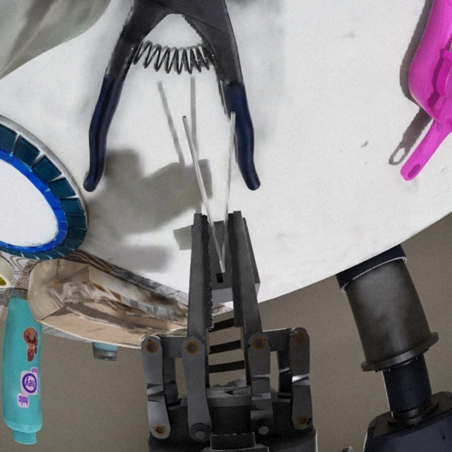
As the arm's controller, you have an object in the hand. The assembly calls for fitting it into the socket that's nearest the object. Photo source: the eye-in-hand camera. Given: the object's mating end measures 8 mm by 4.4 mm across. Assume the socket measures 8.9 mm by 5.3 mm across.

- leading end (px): (223, 269)
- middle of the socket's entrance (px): (219, 278)
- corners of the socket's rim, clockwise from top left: (215, 273), (221, 272), (223, 282), (217, 283)
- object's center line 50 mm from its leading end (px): (219, 236)
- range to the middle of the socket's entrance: 19.7 cm
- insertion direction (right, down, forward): [0.04, 0.57, 0.82]
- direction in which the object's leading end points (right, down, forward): [0.03, 0.58, 0.81]
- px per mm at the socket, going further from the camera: 1.1
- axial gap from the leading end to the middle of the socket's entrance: 3 mm
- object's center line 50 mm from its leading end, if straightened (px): (218, 237)
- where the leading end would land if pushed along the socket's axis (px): (223, 270)
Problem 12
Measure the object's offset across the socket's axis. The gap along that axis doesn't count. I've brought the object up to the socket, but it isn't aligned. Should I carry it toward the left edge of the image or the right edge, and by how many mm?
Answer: The left edge, 4 mm
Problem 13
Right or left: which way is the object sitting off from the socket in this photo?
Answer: right
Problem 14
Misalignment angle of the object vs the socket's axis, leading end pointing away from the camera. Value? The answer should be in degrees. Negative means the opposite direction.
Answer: -1
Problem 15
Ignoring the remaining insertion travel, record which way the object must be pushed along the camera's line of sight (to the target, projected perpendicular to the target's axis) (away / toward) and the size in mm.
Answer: Toward, 6 mm
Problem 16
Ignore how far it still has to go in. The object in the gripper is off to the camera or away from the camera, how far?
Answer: Away from the camera, 6 mm.
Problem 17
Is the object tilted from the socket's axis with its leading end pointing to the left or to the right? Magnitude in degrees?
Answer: left, 1 deg
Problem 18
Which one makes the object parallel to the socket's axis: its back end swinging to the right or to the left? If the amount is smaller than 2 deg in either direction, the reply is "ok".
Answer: ok
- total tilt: 1 deg
